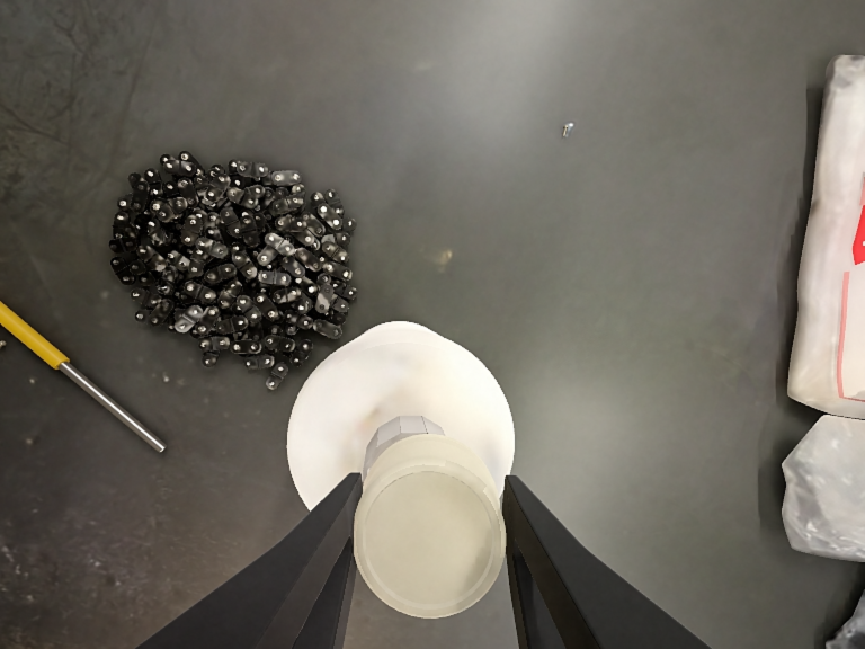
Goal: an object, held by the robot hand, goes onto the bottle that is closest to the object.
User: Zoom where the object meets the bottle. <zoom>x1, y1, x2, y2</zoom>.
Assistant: <zoom>310, 380, 550, 620</zoom>
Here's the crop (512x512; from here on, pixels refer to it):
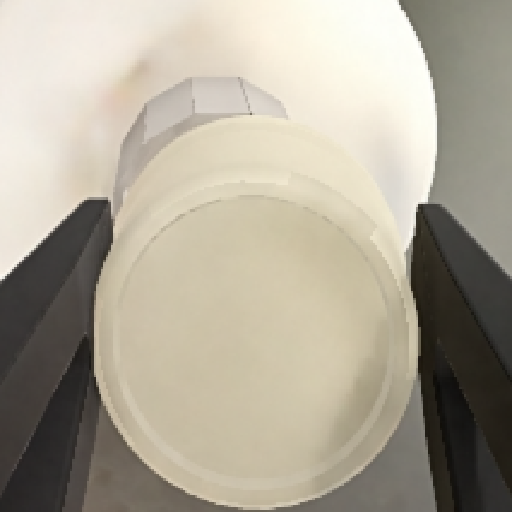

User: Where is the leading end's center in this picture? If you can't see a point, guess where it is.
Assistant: [257, 258]

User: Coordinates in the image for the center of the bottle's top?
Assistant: [219, 217]

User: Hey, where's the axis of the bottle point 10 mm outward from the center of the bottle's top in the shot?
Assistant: [224, 249]

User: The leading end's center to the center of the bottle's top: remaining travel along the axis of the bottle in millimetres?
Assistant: 8.3 mm

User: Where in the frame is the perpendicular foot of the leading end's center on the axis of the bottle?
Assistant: [223, 243]

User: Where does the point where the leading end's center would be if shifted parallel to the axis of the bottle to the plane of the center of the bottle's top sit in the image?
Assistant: [251, 232]

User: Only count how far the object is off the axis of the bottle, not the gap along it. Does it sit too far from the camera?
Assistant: Yes.

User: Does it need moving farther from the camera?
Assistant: No.

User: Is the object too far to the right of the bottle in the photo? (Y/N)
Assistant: Y

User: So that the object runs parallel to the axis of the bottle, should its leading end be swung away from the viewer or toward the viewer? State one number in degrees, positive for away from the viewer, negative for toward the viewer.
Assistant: -8

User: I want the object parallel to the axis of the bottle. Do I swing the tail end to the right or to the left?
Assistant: right

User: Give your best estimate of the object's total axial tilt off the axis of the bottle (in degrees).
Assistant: 10 deg
